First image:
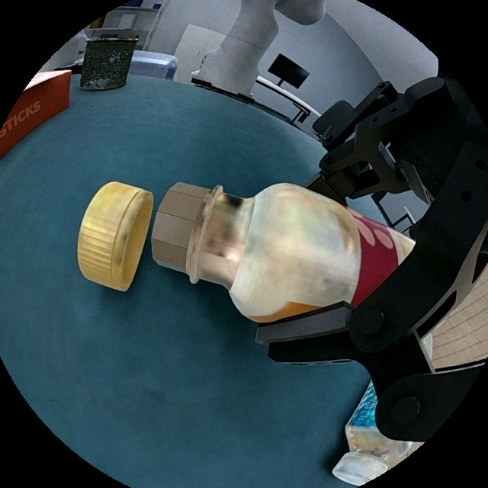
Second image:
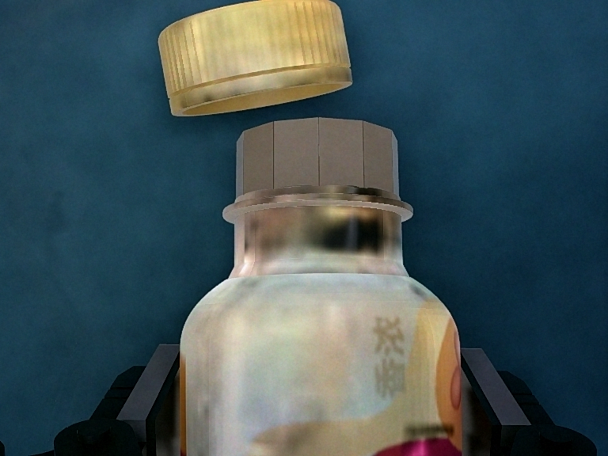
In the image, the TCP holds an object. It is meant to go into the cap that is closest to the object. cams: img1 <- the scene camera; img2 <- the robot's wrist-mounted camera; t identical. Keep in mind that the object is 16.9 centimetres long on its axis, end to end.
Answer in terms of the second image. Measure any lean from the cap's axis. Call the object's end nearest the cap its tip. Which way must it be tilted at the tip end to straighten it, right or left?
left

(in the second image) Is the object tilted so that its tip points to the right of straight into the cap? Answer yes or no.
yes

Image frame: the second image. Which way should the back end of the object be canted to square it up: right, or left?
It should be canted right.

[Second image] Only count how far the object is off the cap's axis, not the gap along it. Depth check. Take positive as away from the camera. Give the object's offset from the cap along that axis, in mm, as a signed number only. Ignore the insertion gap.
-4

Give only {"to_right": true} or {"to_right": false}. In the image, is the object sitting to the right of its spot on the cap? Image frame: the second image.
{"to_right": true}

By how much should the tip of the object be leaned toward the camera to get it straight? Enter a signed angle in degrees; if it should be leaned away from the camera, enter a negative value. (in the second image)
15°

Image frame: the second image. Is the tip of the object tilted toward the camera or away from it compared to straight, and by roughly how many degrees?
Away from the camera, 15°

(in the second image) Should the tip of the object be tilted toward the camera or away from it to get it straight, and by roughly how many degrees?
Toward the camera, 15°
